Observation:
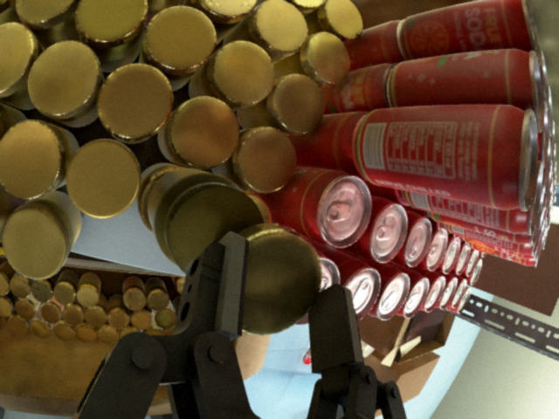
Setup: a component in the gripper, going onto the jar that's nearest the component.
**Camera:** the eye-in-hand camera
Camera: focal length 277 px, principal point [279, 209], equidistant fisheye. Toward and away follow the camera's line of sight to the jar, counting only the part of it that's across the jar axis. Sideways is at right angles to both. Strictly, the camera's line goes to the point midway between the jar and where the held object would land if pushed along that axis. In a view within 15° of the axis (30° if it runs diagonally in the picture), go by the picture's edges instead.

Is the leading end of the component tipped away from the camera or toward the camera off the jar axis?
Away
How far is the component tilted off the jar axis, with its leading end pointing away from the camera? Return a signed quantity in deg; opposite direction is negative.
6
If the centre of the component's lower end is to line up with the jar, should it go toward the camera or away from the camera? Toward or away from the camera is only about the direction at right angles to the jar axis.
Toward
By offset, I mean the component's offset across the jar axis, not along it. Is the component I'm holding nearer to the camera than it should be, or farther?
It's farther than it should be.
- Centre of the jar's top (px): [219, 237]
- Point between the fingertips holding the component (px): [283, 281]
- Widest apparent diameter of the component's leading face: 111 px
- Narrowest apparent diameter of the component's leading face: 95 px
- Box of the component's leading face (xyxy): [209, 222, 312, 326]
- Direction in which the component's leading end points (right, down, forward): [-0.43, -0.13, 0.89]
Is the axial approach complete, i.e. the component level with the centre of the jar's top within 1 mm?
No
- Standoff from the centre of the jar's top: 7.0 mm
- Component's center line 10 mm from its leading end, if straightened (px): [275, 287]
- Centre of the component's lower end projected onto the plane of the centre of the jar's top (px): [257, 272]
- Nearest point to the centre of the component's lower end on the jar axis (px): [225, 242]
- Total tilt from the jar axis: 6°
